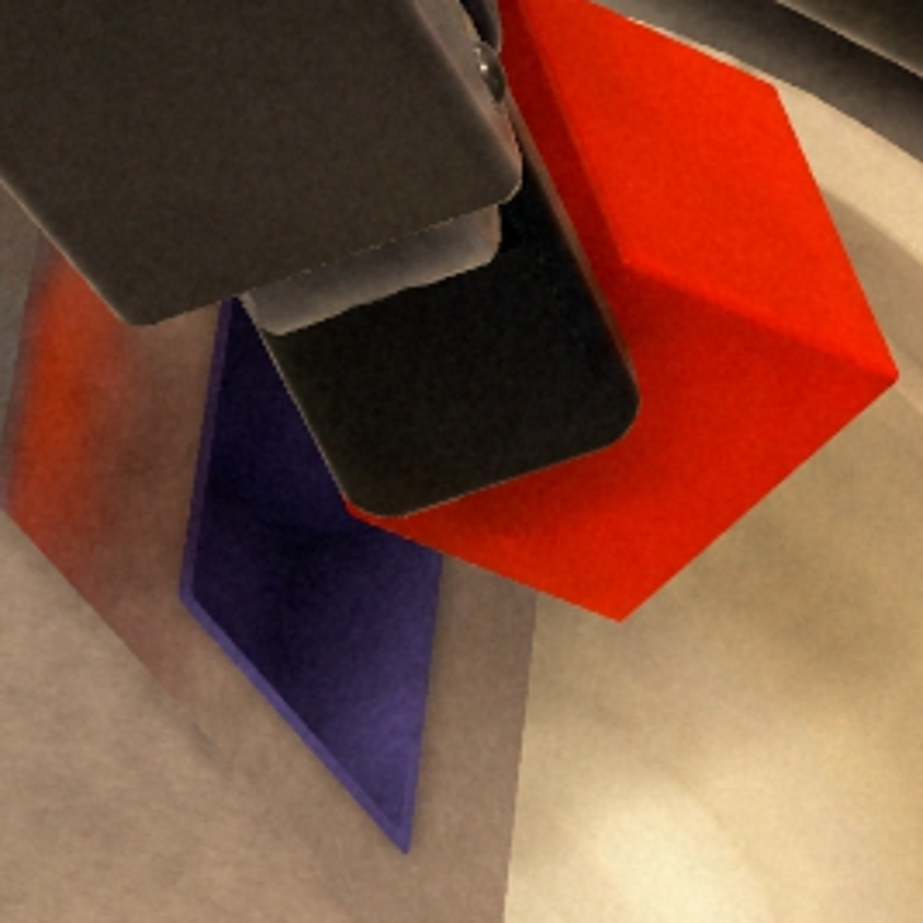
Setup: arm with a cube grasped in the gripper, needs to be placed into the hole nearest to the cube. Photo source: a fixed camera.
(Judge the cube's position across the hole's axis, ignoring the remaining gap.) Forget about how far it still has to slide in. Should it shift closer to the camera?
No
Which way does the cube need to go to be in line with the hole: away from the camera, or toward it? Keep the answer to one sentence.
It needs to go away from the camera.
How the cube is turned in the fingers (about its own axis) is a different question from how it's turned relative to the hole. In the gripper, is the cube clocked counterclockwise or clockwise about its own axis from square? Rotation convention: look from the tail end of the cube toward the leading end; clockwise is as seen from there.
Counterclockwise
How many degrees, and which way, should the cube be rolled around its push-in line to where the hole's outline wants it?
14.6° clockwise.
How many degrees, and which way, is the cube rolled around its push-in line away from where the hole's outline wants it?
14.6° counterclockwise.
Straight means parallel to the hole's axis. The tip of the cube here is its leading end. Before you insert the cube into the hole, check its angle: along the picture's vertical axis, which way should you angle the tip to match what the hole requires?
Up
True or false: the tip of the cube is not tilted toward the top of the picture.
True
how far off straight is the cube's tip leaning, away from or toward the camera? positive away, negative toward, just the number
+2.7°
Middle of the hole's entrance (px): (318, 555)
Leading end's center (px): (431, 419)
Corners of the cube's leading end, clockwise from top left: (237, 212), (508, 330), (623, 625), (347, 516)
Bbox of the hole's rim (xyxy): [189, 278, 437, 832]
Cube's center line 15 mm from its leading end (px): (571, 295)
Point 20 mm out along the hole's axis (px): (552, 487)
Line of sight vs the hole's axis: 63.5°
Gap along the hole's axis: 13 mm
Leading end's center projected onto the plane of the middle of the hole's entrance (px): (276, 465)
